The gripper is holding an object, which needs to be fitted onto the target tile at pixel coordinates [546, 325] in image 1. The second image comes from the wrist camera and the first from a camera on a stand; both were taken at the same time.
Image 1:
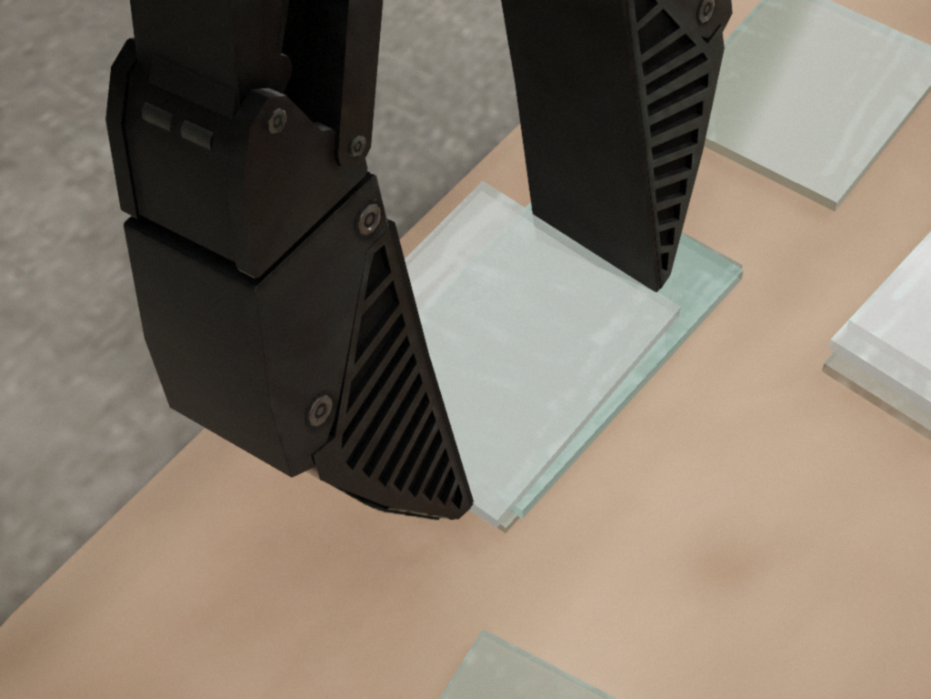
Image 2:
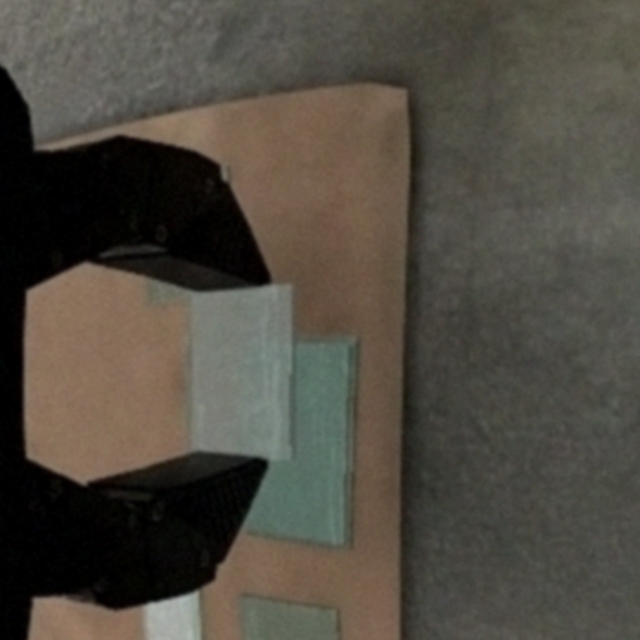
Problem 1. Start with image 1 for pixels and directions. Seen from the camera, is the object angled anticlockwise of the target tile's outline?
Yes
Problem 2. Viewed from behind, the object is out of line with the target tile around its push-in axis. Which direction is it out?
Counterclockwise
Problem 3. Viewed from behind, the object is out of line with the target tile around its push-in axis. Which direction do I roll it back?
Clockwise
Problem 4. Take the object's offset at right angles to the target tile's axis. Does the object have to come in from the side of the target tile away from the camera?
No
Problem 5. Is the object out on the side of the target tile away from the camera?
No
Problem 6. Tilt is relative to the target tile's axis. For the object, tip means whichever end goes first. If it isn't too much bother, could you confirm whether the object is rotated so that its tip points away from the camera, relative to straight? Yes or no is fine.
Yes
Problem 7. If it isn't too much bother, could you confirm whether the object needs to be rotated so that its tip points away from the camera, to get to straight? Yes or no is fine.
No
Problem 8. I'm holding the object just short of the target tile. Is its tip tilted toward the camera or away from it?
Away from the camera.
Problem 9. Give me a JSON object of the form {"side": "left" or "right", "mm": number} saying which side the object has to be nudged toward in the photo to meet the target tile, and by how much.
{"side": "right", "mm": 10.7}
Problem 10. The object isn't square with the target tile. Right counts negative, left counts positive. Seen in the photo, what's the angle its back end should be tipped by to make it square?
3.8°
